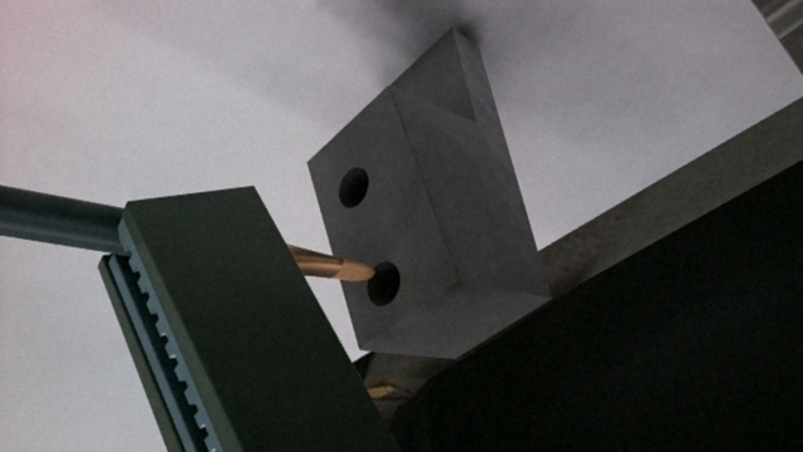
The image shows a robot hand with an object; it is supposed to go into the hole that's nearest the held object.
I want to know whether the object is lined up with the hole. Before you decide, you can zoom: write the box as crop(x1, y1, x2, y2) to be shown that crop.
crop(330, 210, 460, 340)
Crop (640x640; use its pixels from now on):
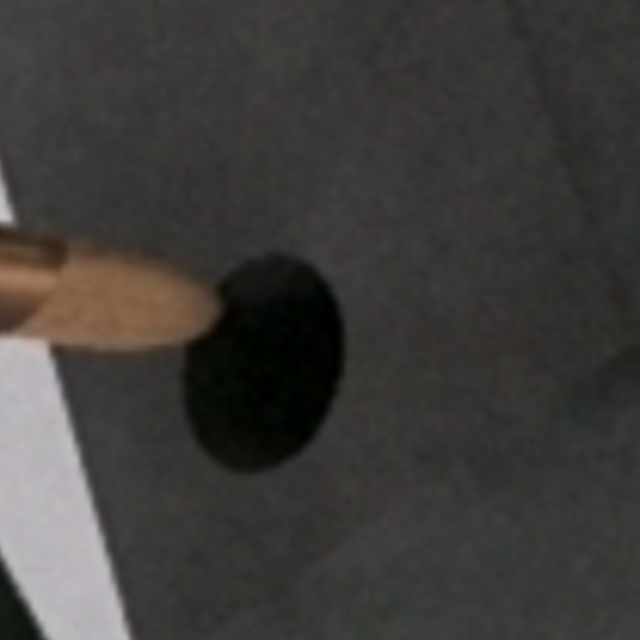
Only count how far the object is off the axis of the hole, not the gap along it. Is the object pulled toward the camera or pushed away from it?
pushed
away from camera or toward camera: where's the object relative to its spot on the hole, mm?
away from camera, 2.0 mm
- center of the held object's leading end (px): (214, 318)
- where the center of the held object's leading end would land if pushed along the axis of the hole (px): (235, 322)
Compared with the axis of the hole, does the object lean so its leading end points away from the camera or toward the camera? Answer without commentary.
toward
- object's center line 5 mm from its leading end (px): (107, 300)
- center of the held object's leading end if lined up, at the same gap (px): (240, 359)
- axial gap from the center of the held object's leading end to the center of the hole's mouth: 1.2 mm
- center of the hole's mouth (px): (262, 363)
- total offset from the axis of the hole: 2.5 mm
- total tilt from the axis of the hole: 15°
